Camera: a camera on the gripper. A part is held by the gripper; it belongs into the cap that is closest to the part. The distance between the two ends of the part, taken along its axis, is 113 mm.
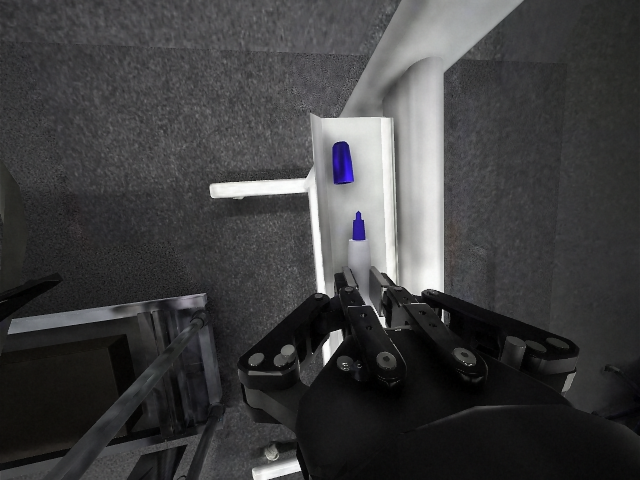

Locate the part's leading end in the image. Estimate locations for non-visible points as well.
(358, 210)

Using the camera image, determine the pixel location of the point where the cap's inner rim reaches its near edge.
(343, 182)

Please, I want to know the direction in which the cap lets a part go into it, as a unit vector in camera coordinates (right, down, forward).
[-0.11, -0.98, -0.14]

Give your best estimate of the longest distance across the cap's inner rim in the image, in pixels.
16

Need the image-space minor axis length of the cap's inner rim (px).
2

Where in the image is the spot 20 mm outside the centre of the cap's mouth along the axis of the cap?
(346, 209)

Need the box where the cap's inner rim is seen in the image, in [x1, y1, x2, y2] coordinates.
[336, 181, 351, 184]

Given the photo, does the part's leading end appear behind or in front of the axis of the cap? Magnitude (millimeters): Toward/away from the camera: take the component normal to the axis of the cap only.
Unclear from this view: probably between 17.0 mm in front and 9.0 mm behind. I'd look again from closer, or from another side.

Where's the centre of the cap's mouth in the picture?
(343, 183)
